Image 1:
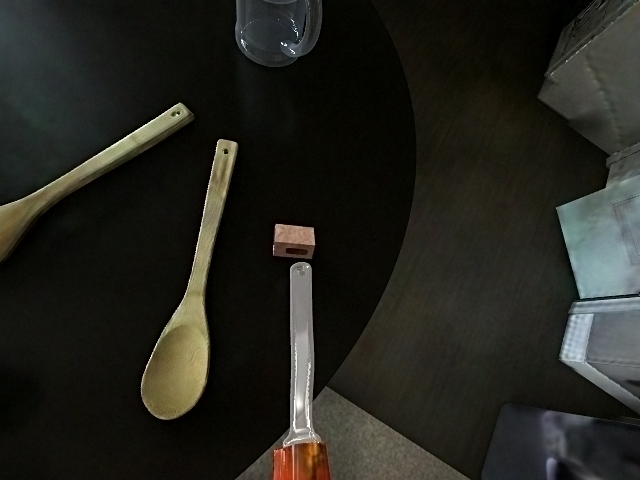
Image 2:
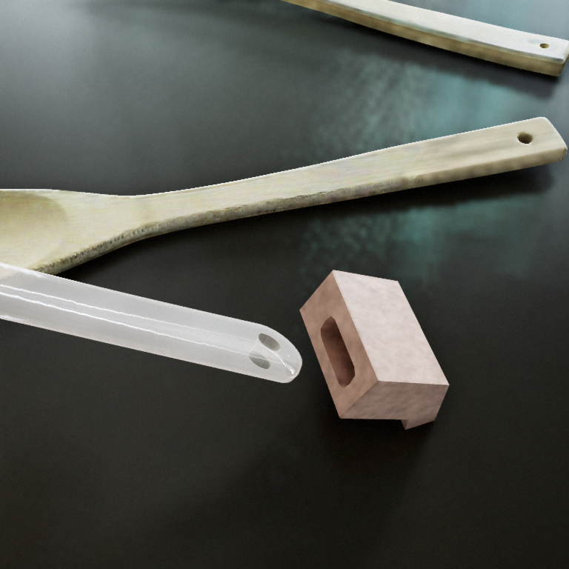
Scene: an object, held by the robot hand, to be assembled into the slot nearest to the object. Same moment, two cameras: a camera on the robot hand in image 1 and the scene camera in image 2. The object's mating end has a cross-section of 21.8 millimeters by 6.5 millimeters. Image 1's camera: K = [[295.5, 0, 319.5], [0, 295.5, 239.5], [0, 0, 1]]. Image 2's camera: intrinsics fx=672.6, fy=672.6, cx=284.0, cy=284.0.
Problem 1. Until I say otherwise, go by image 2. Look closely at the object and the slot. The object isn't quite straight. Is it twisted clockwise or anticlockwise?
anticlockwise

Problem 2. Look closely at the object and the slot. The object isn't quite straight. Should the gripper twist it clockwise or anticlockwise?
clockwise

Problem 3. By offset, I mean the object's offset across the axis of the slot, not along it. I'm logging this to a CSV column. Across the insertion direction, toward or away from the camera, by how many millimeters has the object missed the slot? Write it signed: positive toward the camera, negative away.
3

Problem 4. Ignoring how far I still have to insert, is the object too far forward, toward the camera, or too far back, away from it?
It's too far forward.

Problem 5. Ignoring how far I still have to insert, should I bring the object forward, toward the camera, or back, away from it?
I should bring it back.

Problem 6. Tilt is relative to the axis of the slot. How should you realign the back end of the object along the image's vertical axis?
Tilt it down

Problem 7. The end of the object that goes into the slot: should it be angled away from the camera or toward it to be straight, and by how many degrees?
Toward the camera, 5°

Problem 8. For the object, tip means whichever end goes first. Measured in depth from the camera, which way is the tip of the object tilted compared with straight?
Away from the camera

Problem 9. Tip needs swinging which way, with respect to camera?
Toward the camera.

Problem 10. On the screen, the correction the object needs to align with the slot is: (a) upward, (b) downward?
(a) upward

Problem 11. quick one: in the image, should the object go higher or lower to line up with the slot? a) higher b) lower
a
